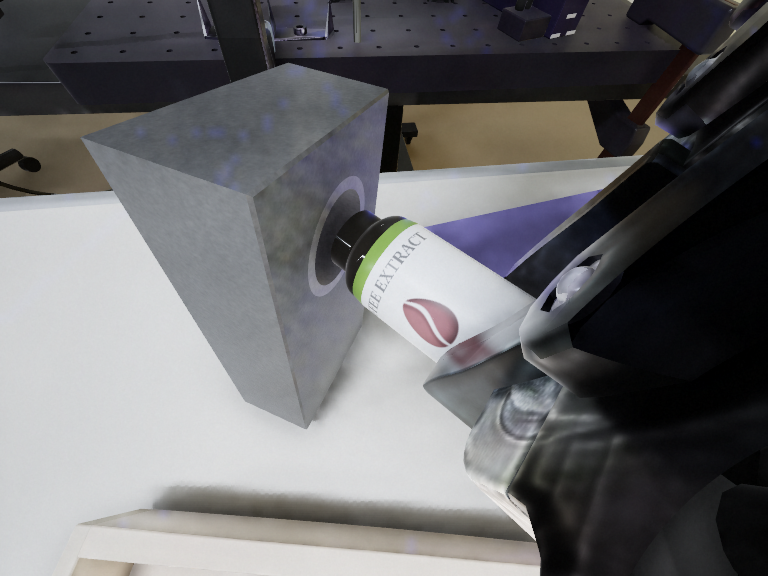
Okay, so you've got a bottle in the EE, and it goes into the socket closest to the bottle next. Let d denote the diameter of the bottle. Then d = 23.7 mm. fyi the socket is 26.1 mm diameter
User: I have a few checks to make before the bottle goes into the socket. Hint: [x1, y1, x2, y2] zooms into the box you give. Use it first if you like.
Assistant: [230, 160, 560, 490]
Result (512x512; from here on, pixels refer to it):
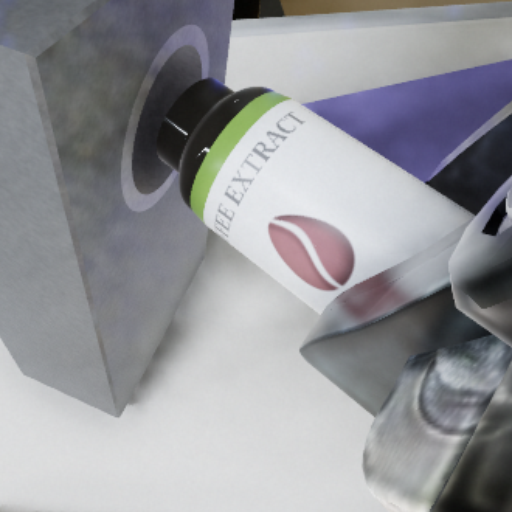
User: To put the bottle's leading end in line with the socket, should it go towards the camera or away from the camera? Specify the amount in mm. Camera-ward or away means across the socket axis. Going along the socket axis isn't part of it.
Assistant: 1.6 mm away
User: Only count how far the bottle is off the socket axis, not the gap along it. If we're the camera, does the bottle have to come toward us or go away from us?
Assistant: away from us
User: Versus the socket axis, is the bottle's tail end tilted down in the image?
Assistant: Yes
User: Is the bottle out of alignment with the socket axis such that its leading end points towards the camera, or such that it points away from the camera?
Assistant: Away
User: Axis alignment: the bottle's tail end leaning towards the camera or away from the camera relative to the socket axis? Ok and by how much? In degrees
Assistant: 10.5° towards
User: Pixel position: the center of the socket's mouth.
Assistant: (170, 122)
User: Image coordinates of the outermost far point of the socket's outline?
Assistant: (191, 129)
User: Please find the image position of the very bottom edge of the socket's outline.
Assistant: (147, 194)
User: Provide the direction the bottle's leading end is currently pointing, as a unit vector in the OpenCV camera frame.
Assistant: [-0.77, -0.57, 0.29]
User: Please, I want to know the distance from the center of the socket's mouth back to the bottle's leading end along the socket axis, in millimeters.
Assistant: 3.8
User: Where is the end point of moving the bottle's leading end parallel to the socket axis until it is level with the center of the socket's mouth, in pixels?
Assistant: (169, 114)
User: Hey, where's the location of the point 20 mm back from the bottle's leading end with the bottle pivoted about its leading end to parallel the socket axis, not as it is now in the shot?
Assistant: (305, 161)
